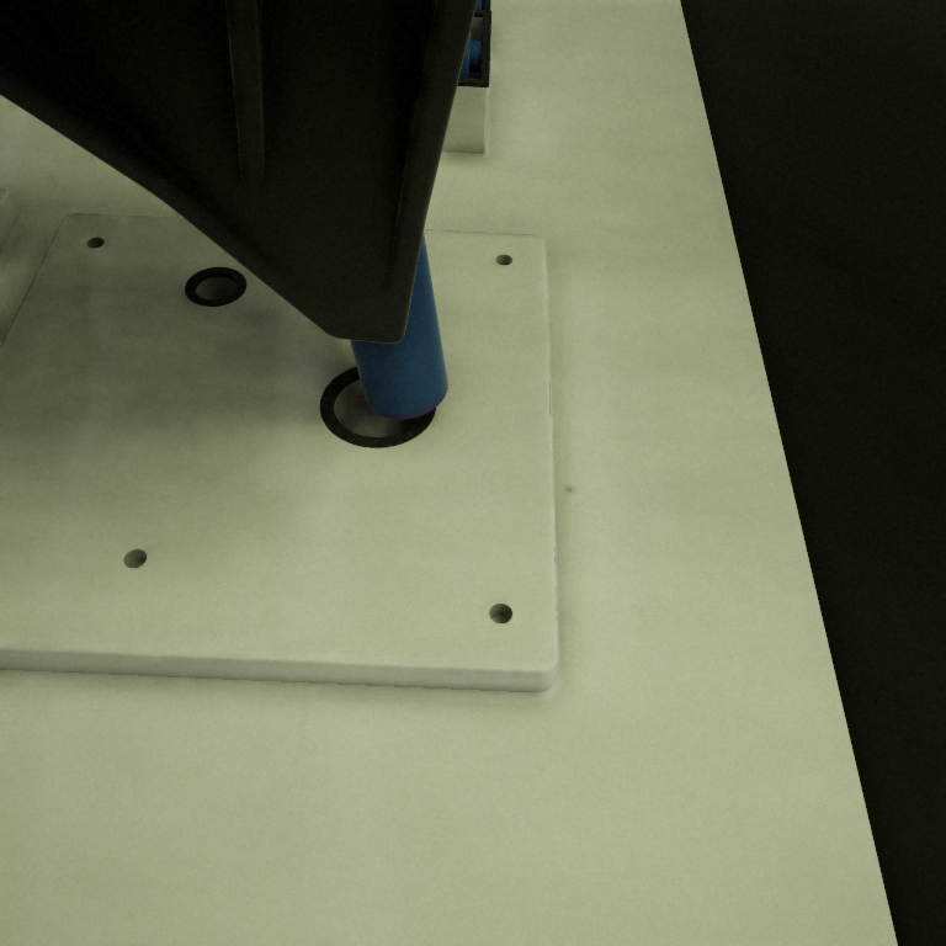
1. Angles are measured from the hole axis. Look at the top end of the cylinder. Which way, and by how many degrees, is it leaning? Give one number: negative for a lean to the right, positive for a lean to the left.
+8°
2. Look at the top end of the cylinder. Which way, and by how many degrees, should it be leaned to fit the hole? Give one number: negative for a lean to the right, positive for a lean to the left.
-8°
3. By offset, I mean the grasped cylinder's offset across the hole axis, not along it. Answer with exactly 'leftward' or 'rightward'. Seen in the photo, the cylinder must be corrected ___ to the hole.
leftward
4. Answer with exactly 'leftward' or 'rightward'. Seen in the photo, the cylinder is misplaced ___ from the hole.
rightward
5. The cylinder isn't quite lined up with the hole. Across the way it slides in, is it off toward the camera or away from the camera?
toward
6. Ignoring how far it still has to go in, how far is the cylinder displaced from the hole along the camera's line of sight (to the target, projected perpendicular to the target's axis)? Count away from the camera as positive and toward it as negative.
-0.6 mm
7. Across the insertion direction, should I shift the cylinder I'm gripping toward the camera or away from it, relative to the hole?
I should shift it away from the camera.
